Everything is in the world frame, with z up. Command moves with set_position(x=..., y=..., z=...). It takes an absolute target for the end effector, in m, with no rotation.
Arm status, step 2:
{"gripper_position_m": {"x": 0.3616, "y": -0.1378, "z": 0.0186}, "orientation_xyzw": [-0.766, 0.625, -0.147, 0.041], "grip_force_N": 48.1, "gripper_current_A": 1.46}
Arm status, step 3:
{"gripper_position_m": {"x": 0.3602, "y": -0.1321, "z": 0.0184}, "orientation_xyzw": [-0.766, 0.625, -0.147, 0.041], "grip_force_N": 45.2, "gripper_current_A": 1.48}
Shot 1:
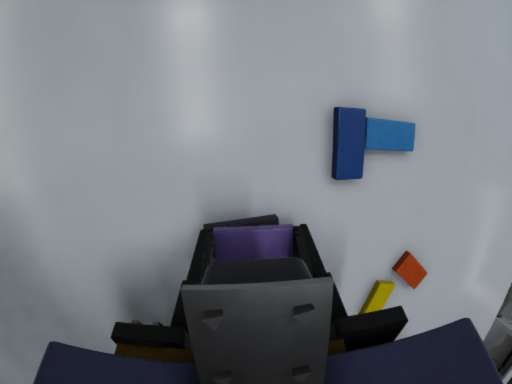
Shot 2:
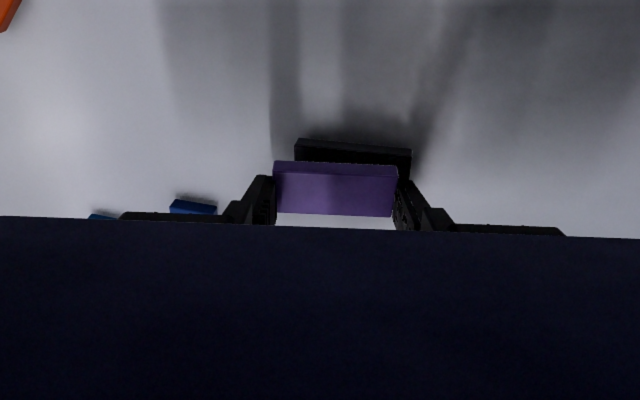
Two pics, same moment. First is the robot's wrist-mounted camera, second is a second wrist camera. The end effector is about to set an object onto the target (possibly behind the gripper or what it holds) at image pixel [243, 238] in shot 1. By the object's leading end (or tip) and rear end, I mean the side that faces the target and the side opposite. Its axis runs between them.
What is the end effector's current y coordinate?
-0.1321

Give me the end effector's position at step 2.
{"x": 0.3616, "y": -0.1378, "z": 0.0186}

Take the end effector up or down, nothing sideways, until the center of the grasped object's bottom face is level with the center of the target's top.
set_position(x=0.3602, y=-0.1321, z=0.0114)
